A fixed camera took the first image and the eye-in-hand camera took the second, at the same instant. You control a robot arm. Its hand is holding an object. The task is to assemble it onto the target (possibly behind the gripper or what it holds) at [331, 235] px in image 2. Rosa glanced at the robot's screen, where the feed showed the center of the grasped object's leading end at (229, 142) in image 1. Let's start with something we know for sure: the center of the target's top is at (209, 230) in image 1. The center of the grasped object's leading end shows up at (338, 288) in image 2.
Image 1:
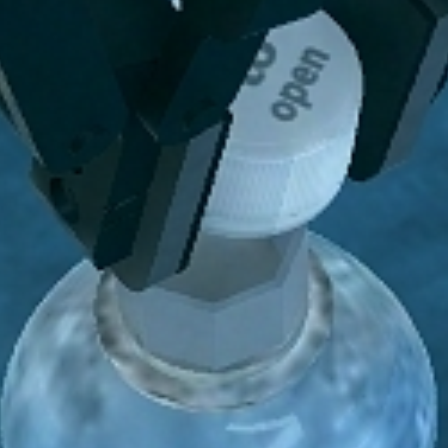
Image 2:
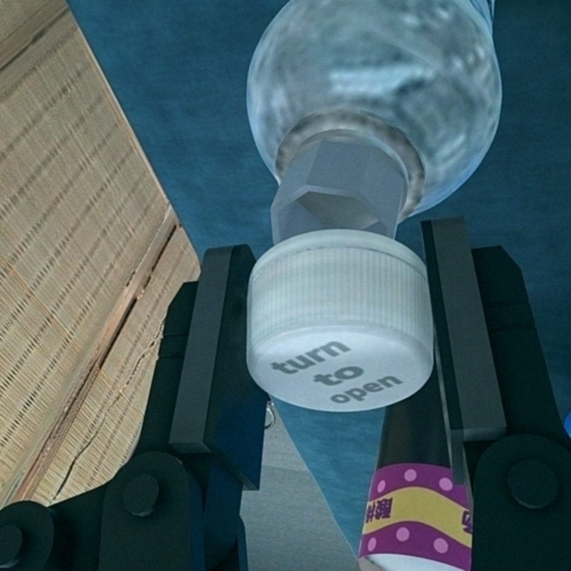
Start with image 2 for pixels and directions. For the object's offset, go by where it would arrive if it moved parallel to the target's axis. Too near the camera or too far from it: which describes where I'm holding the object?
Too near the camera.

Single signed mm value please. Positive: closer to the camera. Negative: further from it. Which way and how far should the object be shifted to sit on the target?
-3
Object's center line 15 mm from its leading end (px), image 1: (250, 72)
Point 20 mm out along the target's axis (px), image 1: (205, 142)
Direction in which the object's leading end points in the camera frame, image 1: [-0.23, 0.60, 0.77]
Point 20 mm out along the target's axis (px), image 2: (307, 315)
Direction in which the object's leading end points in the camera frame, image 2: [0.06, -0.80, 0.60]
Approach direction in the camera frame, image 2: [0.25, -0.75, 0.62]
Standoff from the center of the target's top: 15 mm
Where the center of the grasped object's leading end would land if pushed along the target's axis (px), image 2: (353, 230)
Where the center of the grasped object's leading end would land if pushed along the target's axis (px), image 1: (232, 207)

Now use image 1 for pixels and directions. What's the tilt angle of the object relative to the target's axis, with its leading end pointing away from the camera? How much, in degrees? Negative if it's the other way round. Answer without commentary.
-1
